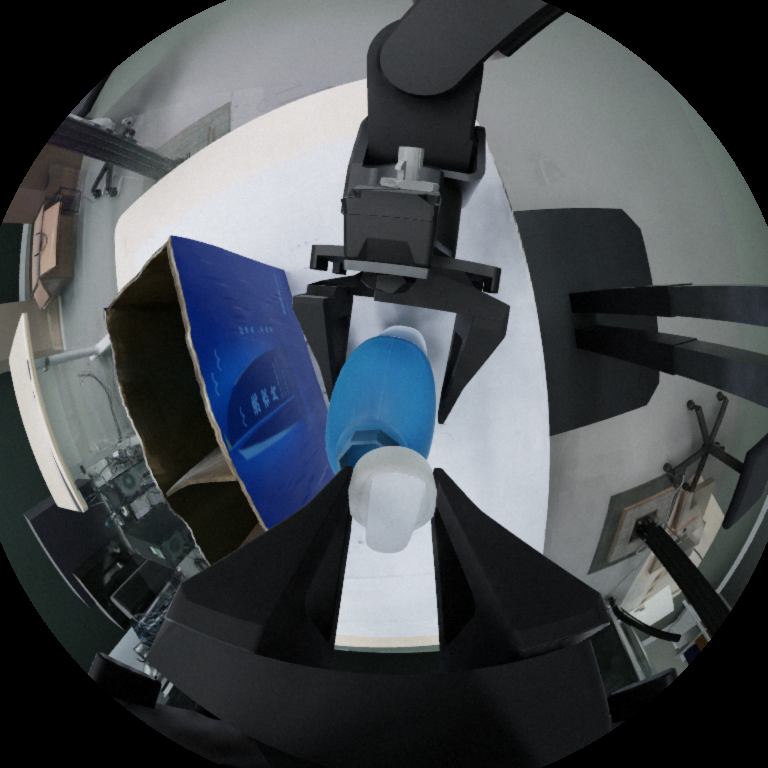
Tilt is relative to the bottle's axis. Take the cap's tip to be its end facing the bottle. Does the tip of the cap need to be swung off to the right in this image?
Yes.

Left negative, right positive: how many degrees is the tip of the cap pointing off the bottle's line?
-5°

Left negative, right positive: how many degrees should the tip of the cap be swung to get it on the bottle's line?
5°

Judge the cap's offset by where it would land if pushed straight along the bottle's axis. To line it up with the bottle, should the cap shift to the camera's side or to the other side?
the camera's side

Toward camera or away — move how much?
1.0 mm toward the camera.

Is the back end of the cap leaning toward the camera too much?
No

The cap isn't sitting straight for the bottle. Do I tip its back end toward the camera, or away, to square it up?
Toward

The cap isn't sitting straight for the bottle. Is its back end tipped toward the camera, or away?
Away

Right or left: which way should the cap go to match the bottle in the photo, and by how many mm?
Left, 10.3 mm
